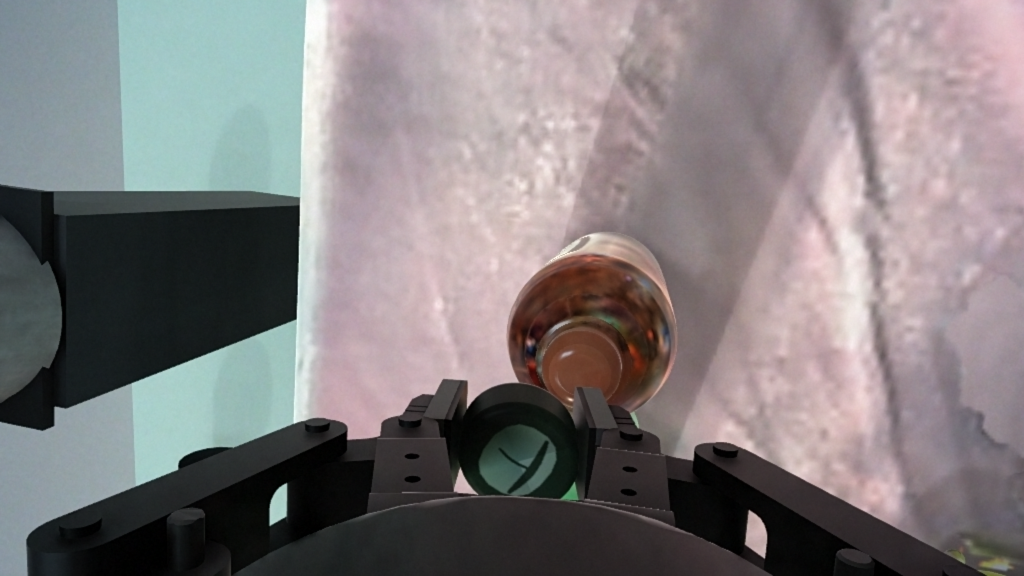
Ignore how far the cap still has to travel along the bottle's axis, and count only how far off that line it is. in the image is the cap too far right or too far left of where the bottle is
too far left
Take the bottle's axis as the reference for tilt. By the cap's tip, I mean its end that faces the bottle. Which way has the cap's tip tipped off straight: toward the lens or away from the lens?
Toward the lens, by 3°.
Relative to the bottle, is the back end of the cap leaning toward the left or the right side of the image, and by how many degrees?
Toward the right side, 10 degrees
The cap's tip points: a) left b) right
a
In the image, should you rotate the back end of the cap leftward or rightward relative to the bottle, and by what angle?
Leftward, 10°
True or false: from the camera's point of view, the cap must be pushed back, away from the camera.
False
